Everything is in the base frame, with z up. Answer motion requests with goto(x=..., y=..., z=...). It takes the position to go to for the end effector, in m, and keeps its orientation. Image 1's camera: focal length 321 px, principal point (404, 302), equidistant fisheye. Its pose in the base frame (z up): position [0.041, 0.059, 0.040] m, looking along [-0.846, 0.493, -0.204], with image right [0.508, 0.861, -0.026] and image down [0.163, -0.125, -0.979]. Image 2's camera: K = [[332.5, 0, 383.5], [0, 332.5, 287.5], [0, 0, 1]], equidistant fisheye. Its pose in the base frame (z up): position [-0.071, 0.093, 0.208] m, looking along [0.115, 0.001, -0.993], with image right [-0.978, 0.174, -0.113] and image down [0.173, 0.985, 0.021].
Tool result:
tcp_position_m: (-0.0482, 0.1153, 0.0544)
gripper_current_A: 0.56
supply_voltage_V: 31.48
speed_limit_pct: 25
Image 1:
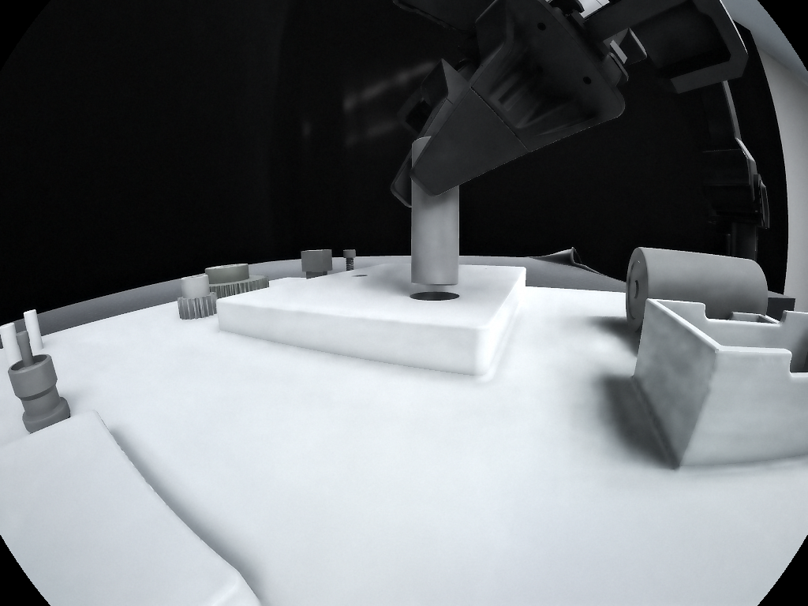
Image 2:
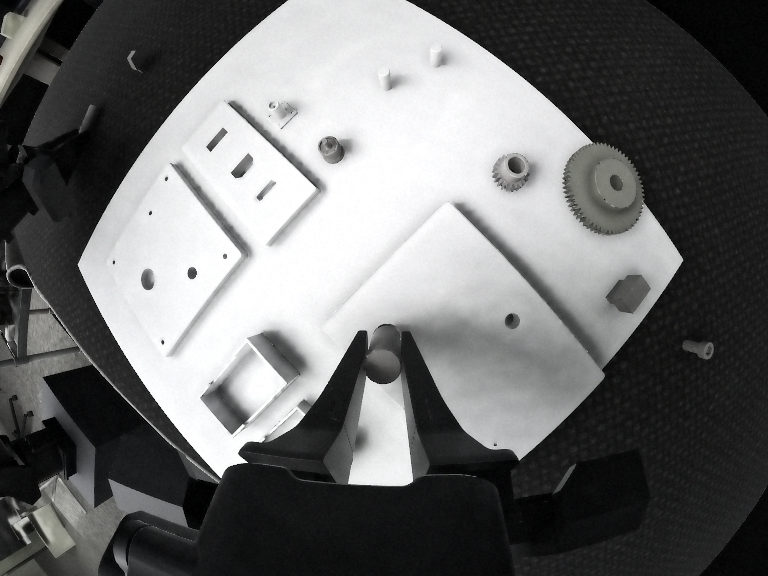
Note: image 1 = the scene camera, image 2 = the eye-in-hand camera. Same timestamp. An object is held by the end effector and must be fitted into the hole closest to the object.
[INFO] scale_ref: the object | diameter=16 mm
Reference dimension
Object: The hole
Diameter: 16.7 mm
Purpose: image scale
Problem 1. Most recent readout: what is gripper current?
0.56 A
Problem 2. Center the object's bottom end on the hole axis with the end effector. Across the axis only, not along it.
goto(x=-0.0484, y=0.1152, z=0.0544)
